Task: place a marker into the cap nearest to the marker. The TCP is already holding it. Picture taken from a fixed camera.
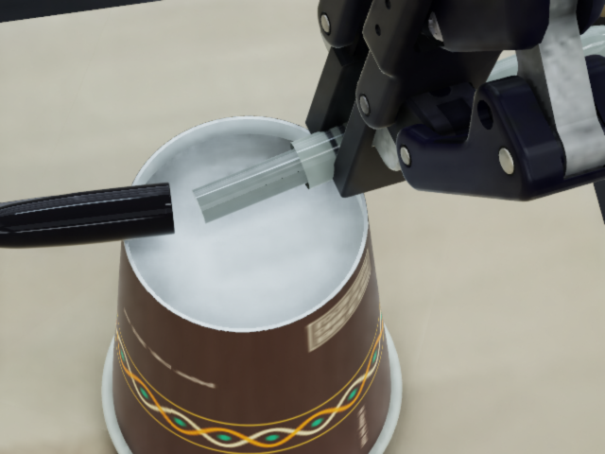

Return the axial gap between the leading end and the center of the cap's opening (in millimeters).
6.5 mm
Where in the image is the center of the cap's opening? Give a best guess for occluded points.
(172, 208)
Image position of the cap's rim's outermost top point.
(169, 186)
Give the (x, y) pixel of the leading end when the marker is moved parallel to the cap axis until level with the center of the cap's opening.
(172, 210)
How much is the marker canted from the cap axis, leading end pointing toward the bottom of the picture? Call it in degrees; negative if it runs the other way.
15.5
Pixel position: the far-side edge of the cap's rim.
(172, 208)
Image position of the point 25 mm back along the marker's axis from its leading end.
(293, 168)
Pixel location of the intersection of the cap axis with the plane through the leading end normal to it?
(198, 204)
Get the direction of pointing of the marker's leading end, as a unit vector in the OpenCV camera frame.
[-0.92, 0.38, -0.10]
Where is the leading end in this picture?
(198, 207)
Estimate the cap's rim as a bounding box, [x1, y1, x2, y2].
[169, 187, 174, 229]
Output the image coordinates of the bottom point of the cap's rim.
(174, 229)
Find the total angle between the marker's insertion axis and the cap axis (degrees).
15.6°
